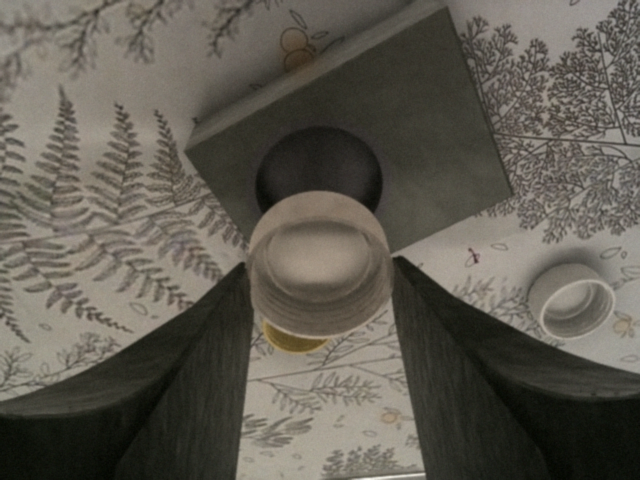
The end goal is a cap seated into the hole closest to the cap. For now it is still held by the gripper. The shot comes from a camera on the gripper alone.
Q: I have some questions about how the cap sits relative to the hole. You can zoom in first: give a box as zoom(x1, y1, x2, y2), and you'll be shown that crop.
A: zoom(140, 60, 440, 360)
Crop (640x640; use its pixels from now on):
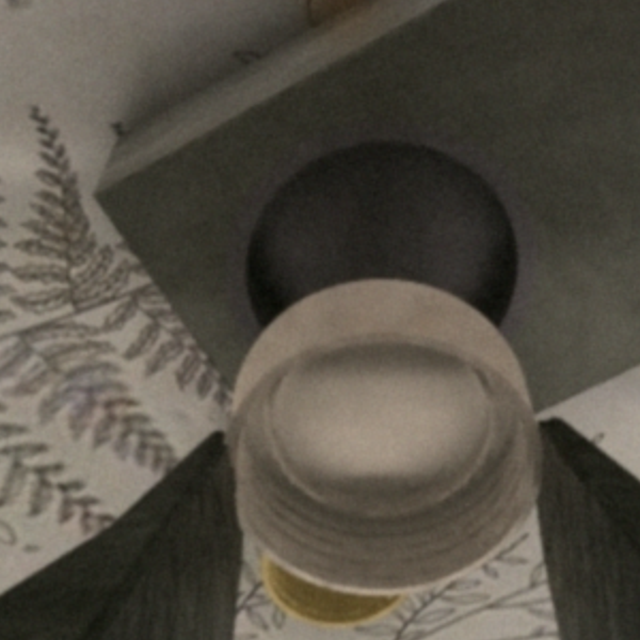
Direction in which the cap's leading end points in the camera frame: [-0.02, -0.52, 0.86]
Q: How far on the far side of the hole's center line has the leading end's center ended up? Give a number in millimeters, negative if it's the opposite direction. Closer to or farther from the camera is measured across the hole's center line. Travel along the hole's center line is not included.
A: 9.7
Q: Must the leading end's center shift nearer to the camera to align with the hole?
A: Yes
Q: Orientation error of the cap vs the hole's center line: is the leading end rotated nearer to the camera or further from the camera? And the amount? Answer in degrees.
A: 0°
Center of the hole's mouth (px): [383, 274]
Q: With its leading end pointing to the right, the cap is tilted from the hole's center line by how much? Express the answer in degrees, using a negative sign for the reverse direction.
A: 3
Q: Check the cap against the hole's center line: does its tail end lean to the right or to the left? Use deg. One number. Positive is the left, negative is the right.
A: 3
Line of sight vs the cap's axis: 32°
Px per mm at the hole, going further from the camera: 6.1
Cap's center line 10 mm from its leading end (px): [381, 445]
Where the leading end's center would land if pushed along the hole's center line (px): [370, 334]
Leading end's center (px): [380, 404]
